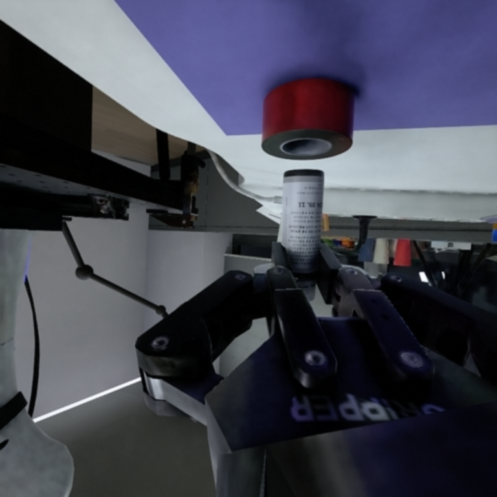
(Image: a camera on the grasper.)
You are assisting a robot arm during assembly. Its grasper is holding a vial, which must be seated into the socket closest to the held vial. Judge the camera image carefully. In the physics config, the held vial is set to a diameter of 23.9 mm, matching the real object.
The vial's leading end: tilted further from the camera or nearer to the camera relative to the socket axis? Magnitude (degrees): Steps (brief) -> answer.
If it were straight, the vial would be seen about 76° from end-on
It's seen about 84° from end-on
Its tail end leans 84 - 76 = 8° further from the camera, so its leading end points nearer to the camera
=> nearer, 8°
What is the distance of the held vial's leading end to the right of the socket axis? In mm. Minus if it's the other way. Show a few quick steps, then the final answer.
Leading end at (303, 171), socket at (305, 147)
Gap along the axis ≈ 13.5 mm
Pushed straight in, it lands at (305, 147)
Its miss has a component of 0.2 px to the left
Scale that way ≈ 1.74 px/mm
Offset = 0.2 / 1.74 = 0.1 mm
=> -0.1
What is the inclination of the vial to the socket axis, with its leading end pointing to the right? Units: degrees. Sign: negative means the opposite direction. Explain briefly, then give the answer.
Leading end at (303, 171)
50 mm back along its center line: (300, 254)
If it were straight, that would be at (298, 255)
The difference has a component of 1.1 px to the right
At about 1.66 px/mm, that's 1.1 / 1.66 = 0.7 mm
Its tail end leans asin(0.7 / 50) = 1° that way, so its leading end points to the left
=> -1
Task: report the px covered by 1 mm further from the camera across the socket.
0.6
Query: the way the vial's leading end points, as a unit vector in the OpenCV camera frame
[0.01, -0.98, -0.18]
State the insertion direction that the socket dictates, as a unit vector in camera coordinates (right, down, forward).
[0.05, -1.00, -0.05]
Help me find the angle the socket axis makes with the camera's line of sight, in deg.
72°
